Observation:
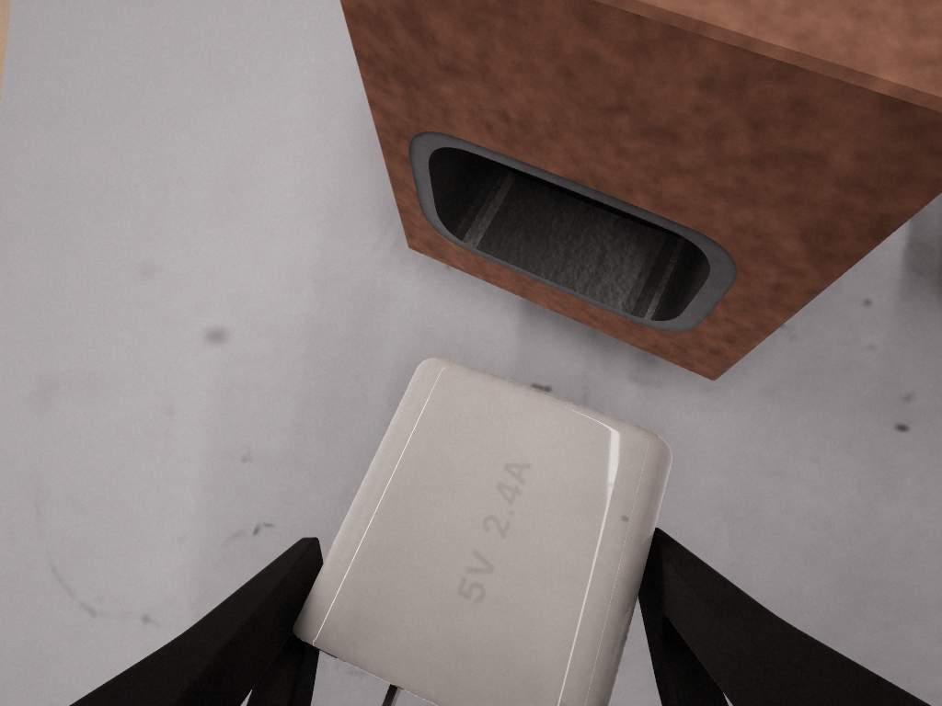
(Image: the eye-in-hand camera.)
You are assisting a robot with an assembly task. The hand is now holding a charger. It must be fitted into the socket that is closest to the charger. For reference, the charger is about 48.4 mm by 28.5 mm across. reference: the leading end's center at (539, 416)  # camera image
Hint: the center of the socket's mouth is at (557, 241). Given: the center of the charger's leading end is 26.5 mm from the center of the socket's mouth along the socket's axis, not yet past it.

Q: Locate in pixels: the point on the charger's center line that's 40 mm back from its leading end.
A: (461, 631)
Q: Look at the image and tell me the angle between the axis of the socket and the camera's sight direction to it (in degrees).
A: 60°
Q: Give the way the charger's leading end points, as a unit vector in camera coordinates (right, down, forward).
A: [0.37, -0.84, 0.40]
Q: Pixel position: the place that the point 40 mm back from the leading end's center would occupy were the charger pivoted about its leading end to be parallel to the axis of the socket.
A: (442, 620)
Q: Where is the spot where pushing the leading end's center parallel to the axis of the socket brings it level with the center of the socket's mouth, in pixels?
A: (594, 302)
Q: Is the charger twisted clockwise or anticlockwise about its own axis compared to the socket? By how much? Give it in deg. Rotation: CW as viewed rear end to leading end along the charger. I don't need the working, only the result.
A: Anticlockwise, 2°
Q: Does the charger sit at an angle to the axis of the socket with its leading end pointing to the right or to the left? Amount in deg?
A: Left, 5°
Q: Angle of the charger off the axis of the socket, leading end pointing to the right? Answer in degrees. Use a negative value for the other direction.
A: -5
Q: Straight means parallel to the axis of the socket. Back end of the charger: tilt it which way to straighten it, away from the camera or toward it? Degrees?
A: Away from the camera, 6°
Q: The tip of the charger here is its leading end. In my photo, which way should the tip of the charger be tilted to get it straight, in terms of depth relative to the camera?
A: Toward the camera
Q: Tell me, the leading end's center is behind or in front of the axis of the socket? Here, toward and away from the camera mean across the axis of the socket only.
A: Behind
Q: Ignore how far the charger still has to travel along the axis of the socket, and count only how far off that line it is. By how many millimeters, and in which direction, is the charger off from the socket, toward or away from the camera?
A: 15.9 mm away from the camera
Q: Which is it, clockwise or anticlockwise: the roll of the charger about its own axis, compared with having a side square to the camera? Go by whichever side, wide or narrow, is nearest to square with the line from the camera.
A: Anticlockwise
